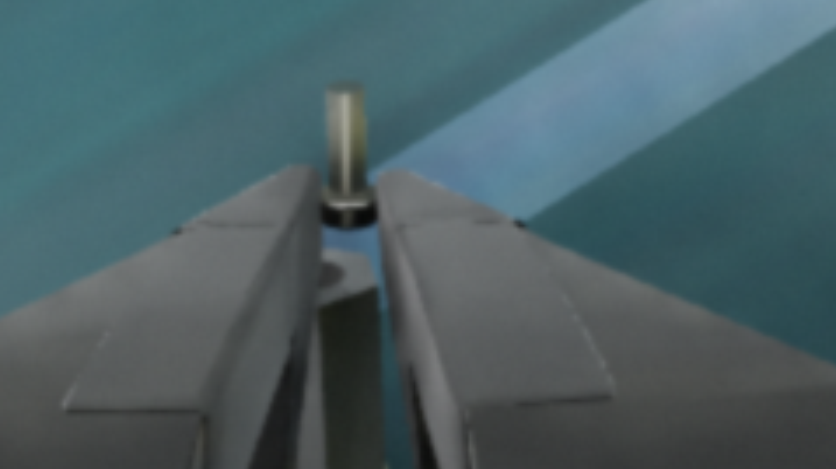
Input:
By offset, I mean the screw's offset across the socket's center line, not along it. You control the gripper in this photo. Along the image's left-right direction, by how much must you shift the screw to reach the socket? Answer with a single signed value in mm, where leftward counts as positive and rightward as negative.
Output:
+4.5 mm
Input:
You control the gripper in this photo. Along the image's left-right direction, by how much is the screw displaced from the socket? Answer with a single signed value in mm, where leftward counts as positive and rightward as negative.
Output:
-4.5 mm
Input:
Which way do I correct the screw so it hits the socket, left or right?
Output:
left
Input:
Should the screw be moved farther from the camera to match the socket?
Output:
Yes
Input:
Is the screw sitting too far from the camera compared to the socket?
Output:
No
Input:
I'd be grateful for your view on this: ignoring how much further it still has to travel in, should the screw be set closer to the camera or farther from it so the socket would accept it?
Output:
farther
